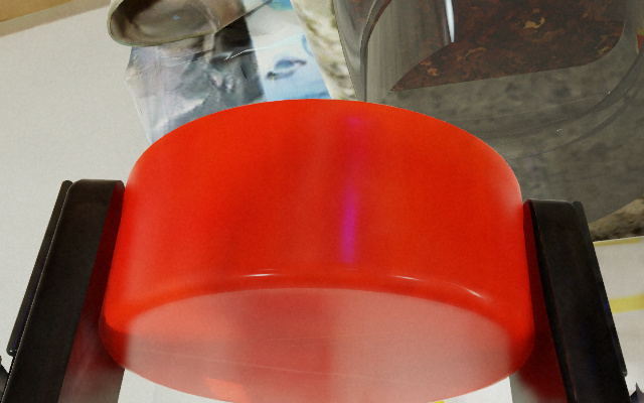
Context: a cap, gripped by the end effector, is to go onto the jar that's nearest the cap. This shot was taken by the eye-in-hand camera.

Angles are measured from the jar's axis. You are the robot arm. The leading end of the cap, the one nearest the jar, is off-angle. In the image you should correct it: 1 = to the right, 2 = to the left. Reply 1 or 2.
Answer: 2

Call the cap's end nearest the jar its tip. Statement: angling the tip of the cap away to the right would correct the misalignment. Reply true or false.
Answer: false

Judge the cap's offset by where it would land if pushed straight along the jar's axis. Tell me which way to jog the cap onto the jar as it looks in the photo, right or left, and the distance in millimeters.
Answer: Right, 31.0 millimeters

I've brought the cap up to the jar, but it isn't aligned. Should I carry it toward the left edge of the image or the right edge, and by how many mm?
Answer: The right edge, 31.0 mm

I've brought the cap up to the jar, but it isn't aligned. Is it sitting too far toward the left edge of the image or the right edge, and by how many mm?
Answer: The left edge, 31.0 mm

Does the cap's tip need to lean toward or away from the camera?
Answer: It needs to lean away from the camera.

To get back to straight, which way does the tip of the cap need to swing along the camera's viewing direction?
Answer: Away from the camera

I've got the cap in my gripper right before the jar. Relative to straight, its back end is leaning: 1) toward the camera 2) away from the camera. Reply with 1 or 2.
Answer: 2

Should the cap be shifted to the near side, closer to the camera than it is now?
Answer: No

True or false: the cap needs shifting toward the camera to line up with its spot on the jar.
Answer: False

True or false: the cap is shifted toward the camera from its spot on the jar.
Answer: True
